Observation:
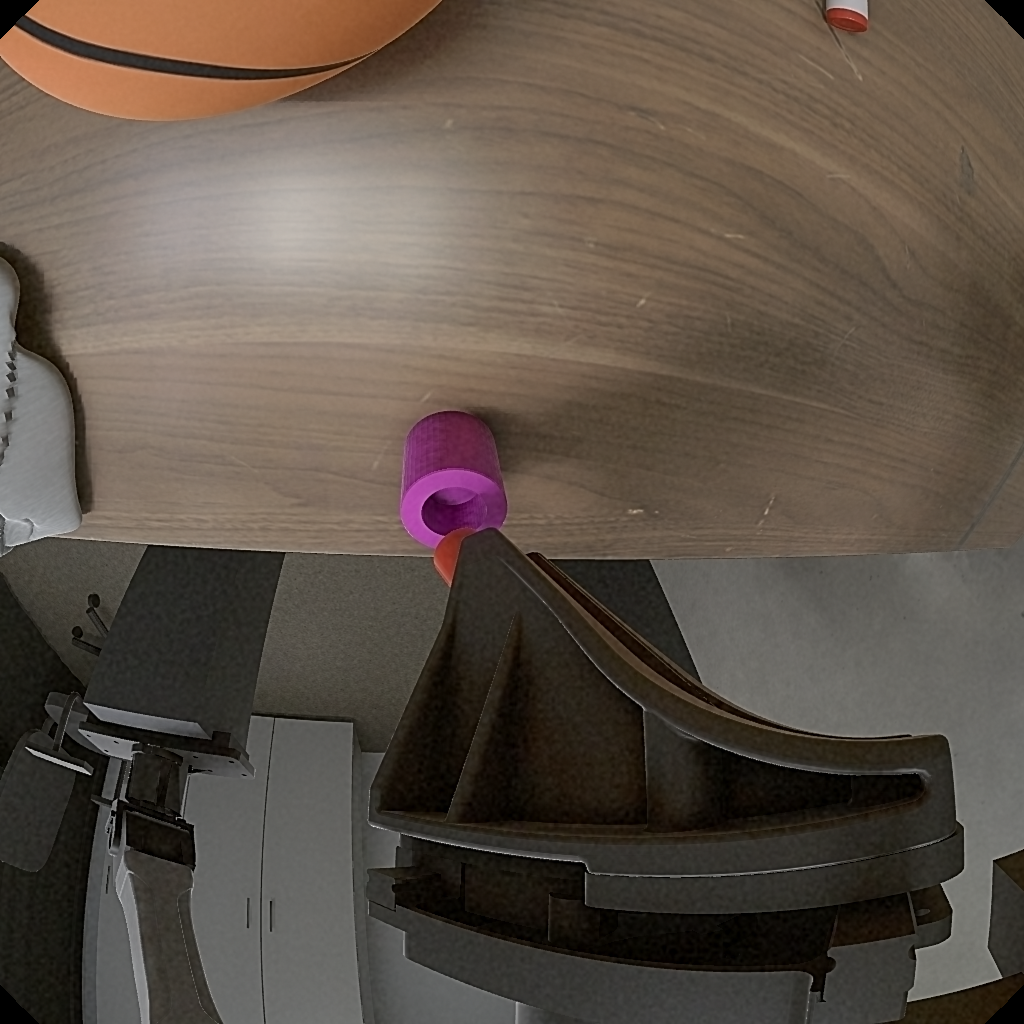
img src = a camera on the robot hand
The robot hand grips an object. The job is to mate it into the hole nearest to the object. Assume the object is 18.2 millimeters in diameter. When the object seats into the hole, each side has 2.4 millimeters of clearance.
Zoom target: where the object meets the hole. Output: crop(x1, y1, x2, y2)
crop(400, 440, 550, 590)
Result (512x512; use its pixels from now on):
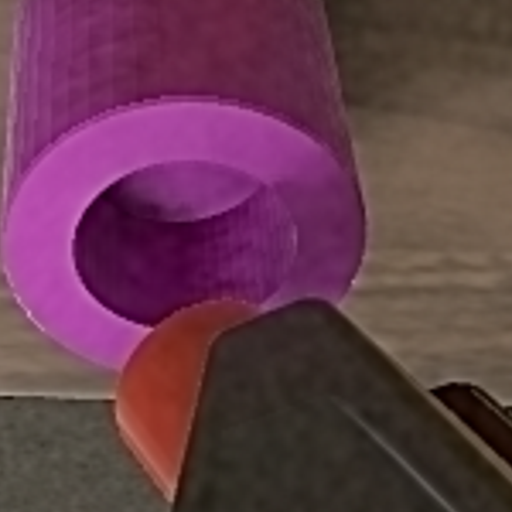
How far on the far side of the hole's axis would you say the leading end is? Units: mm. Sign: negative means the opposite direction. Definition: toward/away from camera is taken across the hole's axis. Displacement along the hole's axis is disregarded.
0.2
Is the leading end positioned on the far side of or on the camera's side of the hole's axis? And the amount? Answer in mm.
far side, 0.2 mm
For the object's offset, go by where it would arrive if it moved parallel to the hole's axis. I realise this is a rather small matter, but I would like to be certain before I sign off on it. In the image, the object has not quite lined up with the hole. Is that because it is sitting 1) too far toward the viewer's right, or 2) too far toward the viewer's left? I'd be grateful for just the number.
1
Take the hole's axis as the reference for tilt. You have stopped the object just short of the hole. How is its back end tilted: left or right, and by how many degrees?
Right, 21°
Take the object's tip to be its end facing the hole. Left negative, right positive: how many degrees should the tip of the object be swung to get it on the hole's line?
21°
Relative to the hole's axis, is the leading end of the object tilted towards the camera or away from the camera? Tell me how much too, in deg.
away, 11°
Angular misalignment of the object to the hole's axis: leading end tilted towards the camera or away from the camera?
away
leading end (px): (203, 383)
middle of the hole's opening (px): (184, 249)
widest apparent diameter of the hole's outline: 224 px
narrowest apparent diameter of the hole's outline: 169 px
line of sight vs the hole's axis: 41°
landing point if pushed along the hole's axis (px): (192, 250)
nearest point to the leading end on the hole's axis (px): (195, 382)
